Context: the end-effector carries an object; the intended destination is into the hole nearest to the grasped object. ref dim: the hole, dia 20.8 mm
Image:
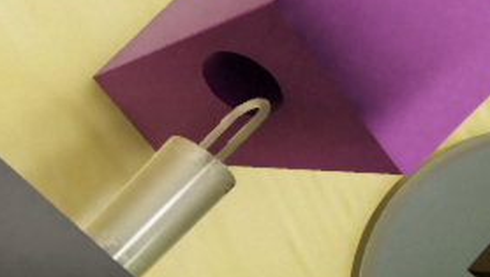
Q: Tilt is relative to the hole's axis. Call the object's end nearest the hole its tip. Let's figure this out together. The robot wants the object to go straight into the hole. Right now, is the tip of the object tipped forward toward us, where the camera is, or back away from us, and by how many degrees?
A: Forward toward us, 10 degrees.
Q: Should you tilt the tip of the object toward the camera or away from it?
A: away
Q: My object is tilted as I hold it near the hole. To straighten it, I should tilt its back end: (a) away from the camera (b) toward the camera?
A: b
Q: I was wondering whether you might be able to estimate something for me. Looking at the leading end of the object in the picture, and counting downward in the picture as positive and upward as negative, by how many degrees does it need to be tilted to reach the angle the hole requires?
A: +2°
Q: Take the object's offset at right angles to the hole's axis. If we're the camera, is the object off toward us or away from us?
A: toward us
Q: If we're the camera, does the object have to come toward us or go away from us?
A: away from us
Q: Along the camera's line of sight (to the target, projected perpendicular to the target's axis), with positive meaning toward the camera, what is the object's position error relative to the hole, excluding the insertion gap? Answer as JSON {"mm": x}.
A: {"mm": 3.4}
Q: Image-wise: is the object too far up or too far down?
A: Too far down
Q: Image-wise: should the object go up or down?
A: Up
